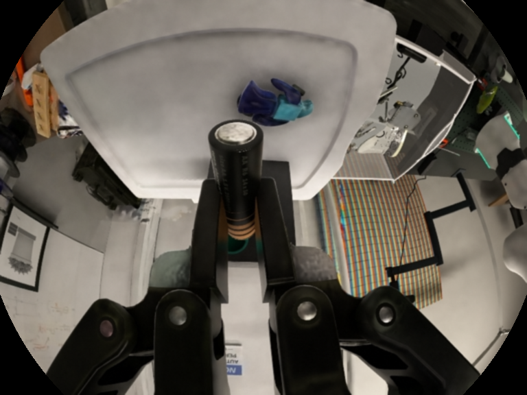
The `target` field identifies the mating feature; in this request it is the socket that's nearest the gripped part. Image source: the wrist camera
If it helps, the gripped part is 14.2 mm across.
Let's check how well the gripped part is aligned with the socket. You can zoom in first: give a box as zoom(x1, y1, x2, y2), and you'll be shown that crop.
zoom(160, 120, 350, 310)
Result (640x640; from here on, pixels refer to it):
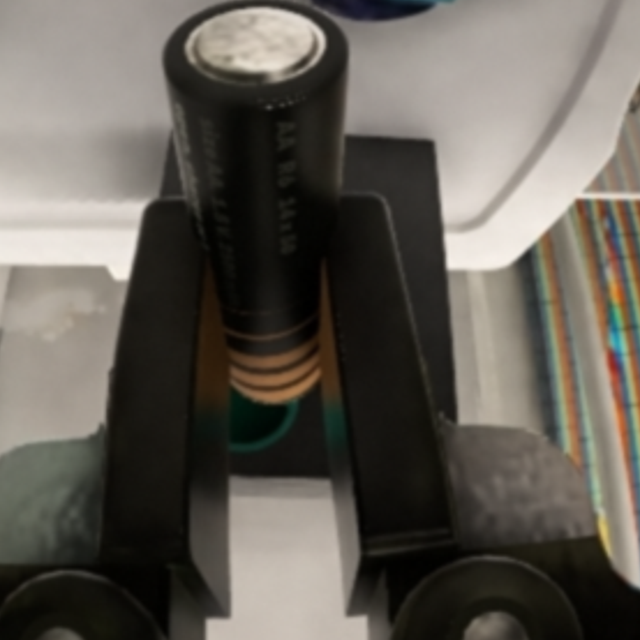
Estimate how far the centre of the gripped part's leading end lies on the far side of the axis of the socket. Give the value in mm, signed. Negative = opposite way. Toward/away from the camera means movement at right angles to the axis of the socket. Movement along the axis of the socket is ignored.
-4
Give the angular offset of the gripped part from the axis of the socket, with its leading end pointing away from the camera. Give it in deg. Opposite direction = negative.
-8
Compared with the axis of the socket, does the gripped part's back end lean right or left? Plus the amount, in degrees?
1 deg left
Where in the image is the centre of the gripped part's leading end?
(275, 362)
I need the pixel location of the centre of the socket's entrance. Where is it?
(241, 395)
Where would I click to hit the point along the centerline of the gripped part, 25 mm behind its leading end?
(266, 249)
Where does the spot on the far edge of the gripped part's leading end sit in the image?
(269, 319)
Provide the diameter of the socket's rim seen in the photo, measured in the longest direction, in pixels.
99
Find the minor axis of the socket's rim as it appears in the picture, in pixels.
94
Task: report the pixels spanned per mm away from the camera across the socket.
5.4
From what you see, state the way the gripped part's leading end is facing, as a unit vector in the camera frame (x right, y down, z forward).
[-0.06, 0.59, 0.81]
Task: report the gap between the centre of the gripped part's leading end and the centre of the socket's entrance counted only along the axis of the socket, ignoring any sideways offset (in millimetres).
29
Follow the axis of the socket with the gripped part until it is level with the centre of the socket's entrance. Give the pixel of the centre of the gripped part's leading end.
(277, 415)
